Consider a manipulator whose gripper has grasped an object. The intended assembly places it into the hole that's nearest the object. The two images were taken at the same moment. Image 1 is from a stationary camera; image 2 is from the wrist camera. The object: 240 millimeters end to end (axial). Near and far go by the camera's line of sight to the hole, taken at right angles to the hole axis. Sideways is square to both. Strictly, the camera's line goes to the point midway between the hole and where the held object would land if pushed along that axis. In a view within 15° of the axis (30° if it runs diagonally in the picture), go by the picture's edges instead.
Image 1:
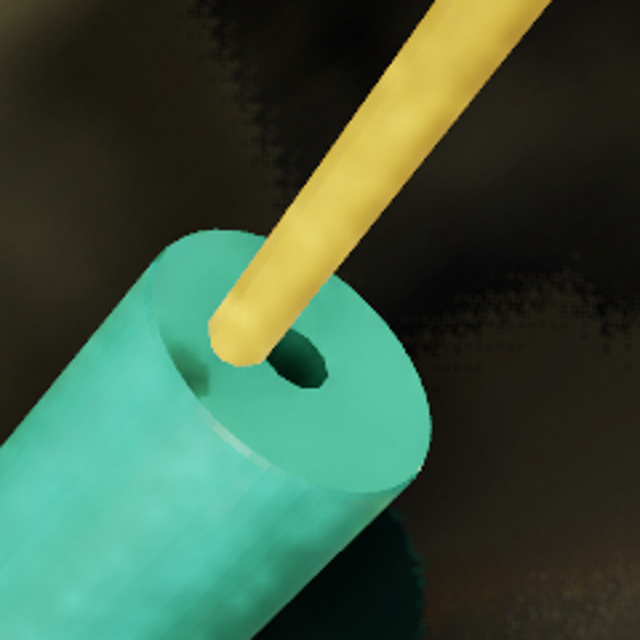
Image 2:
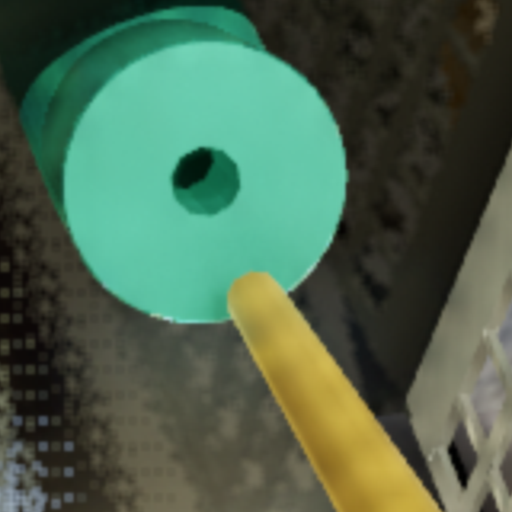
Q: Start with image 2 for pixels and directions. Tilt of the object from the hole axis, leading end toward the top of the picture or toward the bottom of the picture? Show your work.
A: Leading end at (252, 294)
50 mm back along its center line: (380, 500)
If it were straight, that would be at (338, 397)
The difference has a component of 106.4 px toward the bottom of the picture
At about 14.41 px/mm, that's 106.4 / 14.41 = 7.4 mm
Its back end leans asin(7.4 / 50) = 9° that way, so its leading end points toward the top of the picture
Answer: up
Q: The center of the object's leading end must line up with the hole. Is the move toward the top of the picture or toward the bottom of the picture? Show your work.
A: Leading end at (252, 294), hole at (205, 181)
Gap along the axis ≈ 3.7 mm
Pushed straight in, it lands at (246, 288)
Its miss has a component of 108.4 px toward the bottom of the picture
Scale that way ≈ 11.51 px/mm
Offset = 108.4 / 11.51 = 9.4 mm
Answer: up
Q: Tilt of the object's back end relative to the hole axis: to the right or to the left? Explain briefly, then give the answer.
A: Leading end at (252, 294)
50 mm back along its center line: (380, 500)
If it were straight, that would be at (338, 397)
The difference has a component of 43.8 px to the right
At about 14.28 px/mm, that's 43.8 / 14.28 = 3.1 mm
Its back end leans asin(3.1 / 50) = 4° that way, so its leading end points to the left
Answer: right
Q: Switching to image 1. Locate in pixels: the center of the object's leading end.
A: (232, 345)
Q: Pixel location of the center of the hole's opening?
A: (293, 356)
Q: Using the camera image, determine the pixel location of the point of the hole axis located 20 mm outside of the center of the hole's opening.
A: (458, 176)
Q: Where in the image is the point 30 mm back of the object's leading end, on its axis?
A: (449, 57)
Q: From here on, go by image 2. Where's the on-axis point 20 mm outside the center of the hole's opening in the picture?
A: (232, 208)
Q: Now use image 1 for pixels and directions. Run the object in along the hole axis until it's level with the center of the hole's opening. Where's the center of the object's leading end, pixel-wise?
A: (204, 378)
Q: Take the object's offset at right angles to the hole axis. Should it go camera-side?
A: No.
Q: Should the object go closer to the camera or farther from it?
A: Farther
